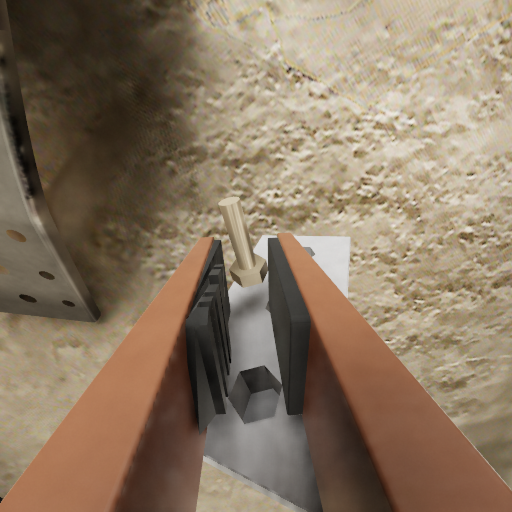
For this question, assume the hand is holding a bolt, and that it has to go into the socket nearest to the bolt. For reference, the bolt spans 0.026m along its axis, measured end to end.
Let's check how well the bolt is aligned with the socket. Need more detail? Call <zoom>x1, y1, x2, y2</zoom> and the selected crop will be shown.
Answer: <zoom>160, 140, 350, 330</zoom>
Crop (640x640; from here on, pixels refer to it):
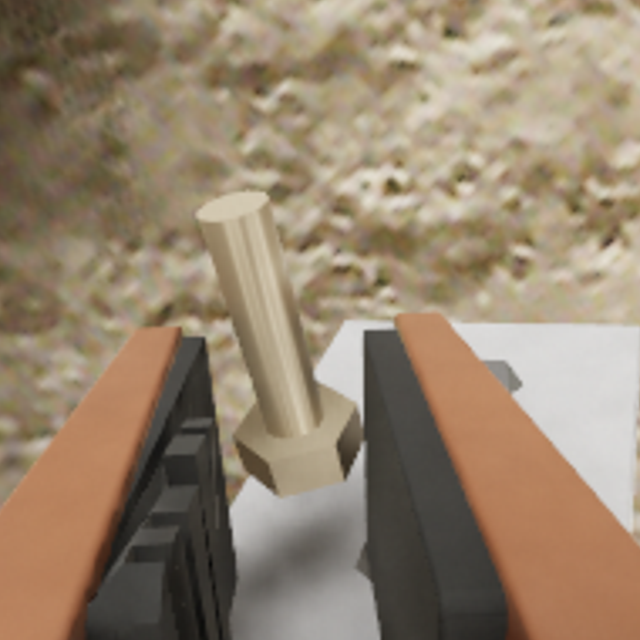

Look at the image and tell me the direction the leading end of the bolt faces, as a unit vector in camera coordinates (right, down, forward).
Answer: [0.21, 0.80, 0.56]

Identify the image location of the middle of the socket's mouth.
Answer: (420, 551)

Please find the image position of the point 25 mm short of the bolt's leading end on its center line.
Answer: (235, 217)

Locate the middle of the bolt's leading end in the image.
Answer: (305, 454)

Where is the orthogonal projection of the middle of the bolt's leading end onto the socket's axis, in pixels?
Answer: (398, 442)

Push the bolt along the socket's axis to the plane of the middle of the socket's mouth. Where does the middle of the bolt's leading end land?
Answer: (336, 559)

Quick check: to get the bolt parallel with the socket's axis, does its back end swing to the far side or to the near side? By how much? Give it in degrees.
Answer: near side, 1°

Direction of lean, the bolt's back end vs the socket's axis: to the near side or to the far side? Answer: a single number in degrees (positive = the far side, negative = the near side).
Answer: 1

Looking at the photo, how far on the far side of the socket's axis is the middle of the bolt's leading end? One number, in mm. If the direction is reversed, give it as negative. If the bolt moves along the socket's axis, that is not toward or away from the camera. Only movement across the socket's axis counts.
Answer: 2

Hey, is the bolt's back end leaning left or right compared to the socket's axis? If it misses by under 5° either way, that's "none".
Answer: none

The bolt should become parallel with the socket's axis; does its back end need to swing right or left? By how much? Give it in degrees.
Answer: 0°

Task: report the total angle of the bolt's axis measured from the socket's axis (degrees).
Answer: 1°
